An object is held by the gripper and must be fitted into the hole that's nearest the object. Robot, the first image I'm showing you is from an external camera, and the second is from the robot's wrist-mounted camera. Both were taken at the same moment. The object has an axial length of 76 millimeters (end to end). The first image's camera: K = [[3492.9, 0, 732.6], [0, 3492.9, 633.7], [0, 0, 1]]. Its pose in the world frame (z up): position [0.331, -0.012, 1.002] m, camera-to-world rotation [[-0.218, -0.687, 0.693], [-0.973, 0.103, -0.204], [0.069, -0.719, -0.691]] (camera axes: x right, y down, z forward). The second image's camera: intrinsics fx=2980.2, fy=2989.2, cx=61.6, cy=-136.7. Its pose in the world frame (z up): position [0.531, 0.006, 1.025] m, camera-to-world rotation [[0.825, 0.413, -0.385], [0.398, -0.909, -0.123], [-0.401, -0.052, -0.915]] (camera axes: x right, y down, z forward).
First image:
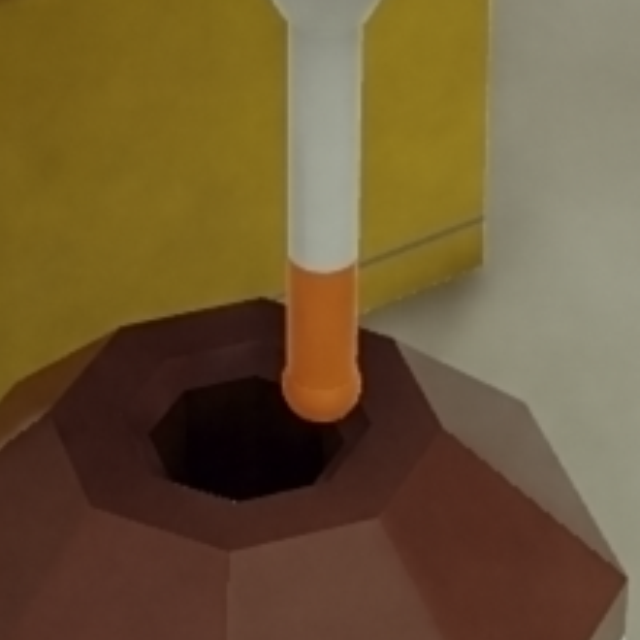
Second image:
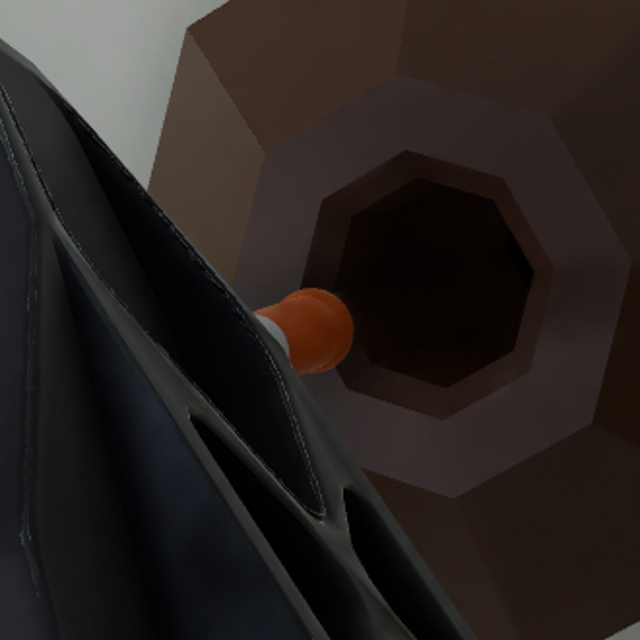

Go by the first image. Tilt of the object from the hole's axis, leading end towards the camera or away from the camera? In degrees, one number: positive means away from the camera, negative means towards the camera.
-1
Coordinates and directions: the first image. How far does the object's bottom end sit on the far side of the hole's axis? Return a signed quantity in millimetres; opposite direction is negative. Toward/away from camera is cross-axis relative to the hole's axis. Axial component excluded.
-3
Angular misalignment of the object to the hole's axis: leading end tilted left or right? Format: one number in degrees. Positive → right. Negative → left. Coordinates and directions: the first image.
-1
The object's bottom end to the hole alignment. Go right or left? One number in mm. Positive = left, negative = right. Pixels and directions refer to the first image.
4
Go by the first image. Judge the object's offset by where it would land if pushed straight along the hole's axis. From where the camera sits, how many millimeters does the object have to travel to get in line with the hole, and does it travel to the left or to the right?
4 mm, to the left
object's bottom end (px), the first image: (321, 413)
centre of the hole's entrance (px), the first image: (246, 419)
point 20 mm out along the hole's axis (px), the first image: (236, 150)
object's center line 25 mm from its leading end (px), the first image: (324, 59)
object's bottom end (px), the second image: (325, 325)
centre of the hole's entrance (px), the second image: (424, 284)
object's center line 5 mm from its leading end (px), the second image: (296, 336)
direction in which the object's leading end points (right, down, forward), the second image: [0.39, 0.02, 0.92]
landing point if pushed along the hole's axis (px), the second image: (341, 320)
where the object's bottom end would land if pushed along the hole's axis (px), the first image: (321, 450)
